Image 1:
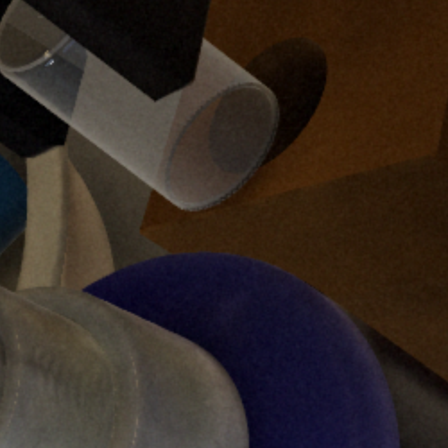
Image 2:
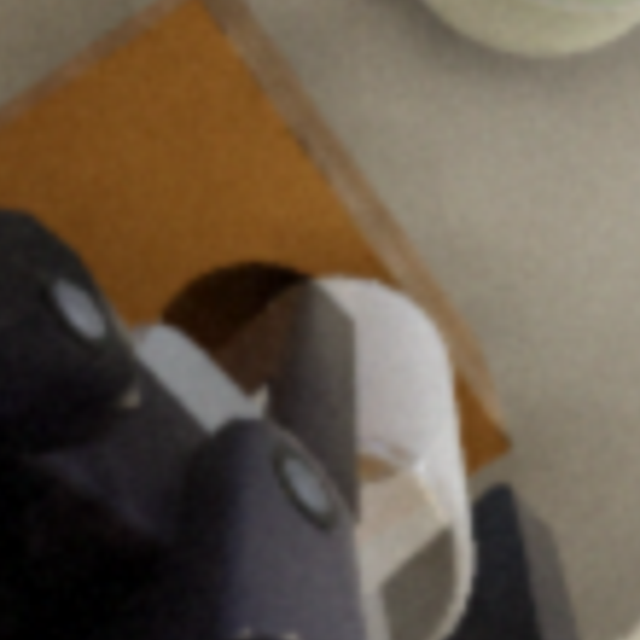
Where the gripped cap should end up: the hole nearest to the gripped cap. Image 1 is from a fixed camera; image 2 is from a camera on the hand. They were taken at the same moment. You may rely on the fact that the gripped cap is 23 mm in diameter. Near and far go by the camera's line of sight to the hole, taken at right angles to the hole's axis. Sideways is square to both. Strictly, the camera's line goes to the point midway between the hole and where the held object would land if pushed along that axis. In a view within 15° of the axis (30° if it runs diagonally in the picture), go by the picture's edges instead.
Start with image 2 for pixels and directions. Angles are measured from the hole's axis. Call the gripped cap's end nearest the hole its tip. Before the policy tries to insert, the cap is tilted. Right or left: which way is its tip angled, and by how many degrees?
Right, 2 degrees

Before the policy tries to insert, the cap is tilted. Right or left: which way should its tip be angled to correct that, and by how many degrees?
Left, 2 degrees

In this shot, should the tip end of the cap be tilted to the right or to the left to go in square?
It should be tilted to the left.

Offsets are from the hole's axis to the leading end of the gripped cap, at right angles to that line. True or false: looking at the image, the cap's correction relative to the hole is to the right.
False
